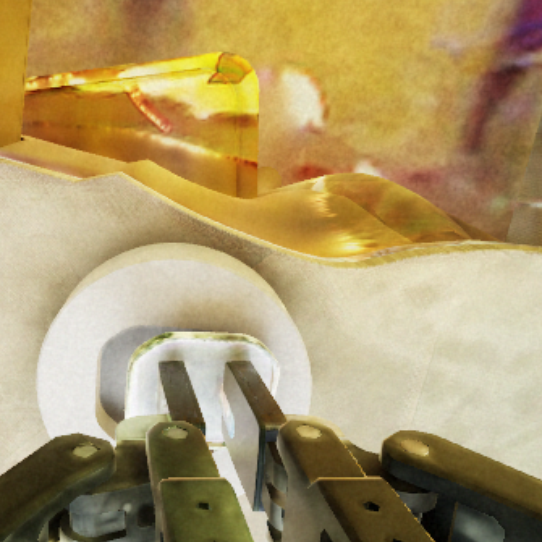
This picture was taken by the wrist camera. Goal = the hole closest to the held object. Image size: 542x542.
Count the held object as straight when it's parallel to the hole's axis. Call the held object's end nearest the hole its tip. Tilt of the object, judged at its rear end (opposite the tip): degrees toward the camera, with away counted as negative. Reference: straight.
-11°
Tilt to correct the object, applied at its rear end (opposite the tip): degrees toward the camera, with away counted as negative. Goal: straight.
11°
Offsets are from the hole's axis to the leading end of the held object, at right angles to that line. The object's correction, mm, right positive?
-7.9 mm
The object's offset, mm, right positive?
7.9 mm
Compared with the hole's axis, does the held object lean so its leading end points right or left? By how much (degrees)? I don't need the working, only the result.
left, 7 degrees
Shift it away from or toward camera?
Away
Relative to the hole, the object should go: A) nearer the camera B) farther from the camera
B
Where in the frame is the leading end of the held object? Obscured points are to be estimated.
[198, 389]
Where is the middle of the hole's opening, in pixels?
[170, 392]
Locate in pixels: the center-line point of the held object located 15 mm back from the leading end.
[207, 422]
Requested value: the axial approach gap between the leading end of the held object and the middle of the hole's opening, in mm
5.0 mm
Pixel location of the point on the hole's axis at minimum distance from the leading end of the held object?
[169, 399]
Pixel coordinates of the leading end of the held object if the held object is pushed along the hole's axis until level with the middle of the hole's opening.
[198, 382]
